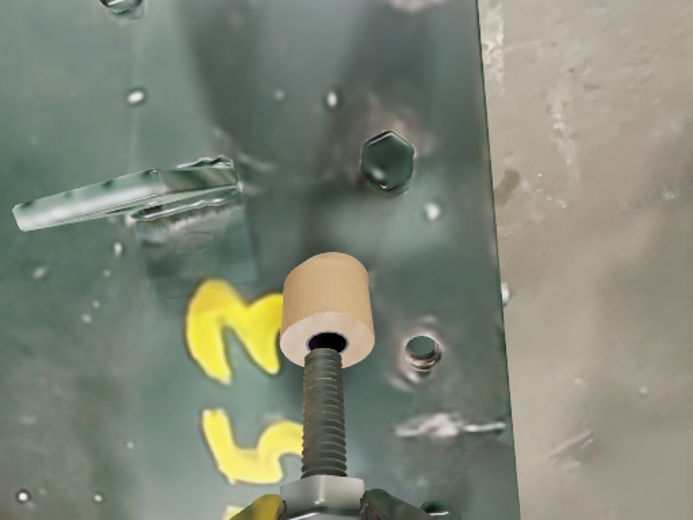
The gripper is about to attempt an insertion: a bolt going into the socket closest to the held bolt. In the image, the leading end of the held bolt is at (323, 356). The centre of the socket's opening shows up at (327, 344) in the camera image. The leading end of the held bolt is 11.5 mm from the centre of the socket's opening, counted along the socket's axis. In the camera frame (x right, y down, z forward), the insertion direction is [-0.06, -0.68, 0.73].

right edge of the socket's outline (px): (347, 343)
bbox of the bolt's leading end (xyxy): [304, 346, 342, 367]
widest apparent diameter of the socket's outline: 39 px
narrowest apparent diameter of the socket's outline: 23 px
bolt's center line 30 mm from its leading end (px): (324, 490)
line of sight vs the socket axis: 55°
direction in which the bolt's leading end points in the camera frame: [-0.05, -0.69, 0.72]
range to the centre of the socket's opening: 11.9 cm
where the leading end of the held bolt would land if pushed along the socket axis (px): (322, 320)
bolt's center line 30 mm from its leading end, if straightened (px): (325, 489)
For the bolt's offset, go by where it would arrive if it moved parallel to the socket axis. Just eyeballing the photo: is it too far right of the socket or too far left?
It's too far left.
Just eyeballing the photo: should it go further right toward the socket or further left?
It should go further right.
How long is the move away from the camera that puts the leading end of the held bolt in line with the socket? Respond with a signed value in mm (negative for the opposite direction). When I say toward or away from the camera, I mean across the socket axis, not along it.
11.0
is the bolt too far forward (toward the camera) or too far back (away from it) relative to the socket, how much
too far forward, 11.0 mm
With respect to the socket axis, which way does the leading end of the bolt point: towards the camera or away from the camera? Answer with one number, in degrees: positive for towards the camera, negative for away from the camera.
1
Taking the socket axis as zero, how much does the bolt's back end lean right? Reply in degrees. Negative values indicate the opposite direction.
-1
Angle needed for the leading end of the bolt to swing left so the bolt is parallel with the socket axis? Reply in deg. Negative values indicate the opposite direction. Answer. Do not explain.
1
